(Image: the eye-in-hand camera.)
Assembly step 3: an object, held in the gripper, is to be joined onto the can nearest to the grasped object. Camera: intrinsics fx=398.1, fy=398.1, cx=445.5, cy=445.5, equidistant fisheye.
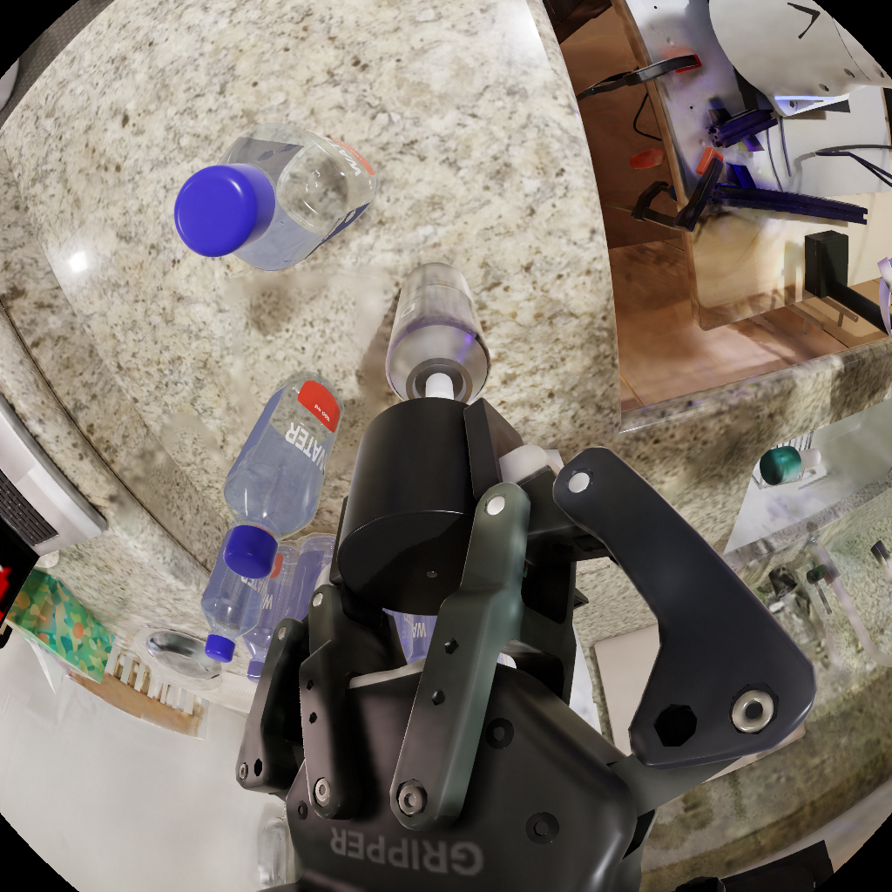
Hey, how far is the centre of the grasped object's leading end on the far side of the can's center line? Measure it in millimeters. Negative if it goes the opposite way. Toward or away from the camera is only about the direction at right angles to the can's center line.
0.7
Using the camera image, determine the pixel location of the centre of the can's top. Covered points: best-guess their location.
x=439, y=404
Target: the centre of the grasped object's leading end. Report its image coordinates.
x=431, y=459
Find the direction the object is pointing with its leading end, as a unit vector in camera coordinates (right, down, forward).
[-0.03, -0.63, 0.78]
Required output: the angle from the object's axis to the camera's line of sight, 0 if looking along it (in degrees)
41
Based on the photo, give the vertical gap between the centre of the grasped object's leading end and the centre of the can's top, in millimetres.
33.7
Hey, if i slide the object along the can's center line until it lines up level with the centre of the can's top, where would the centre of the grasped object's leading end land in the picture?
x=431, y=406
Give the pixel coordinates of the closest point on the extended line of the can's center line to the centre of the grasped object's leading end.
x=442, y=457
